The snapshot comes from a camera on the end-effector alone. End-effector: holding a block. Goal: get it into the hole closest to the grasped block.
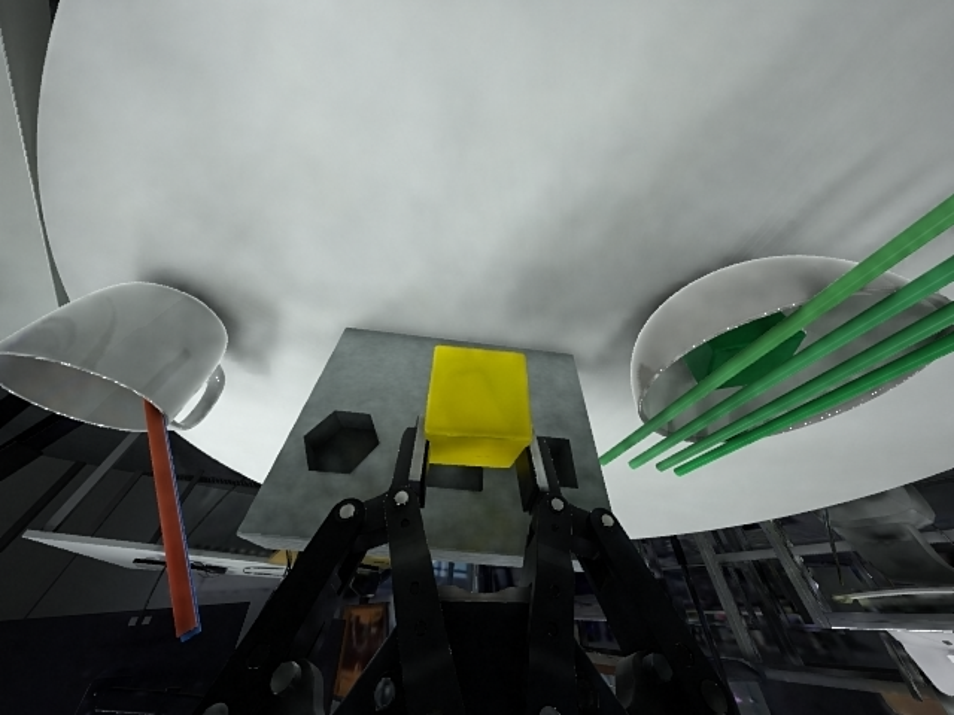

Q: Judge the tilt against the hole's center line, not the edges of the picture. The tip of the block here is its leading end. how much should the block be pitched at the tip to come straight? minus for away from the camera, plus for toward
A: +7°
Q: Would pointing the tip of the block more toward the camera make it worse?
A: No
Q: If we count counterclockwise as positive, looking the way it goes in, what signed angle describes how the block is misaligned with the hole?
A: 2°
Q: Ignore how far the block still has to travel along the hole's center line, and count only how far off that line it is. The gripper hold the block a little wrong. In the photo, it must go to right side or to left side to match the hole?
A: Left side
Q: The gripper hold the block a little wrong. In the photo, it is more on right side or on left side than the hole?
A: Right side
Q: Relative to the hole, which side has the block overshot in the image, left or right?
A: Right
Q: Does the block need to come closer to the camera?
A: Yes.
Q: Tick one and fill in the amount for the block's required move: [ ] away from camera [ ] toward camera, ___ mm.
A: Toward camera, 4.5 mm
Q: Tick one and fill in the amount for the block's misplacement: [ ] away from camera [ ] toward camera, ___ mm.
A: Away from camera, 4.5 mm
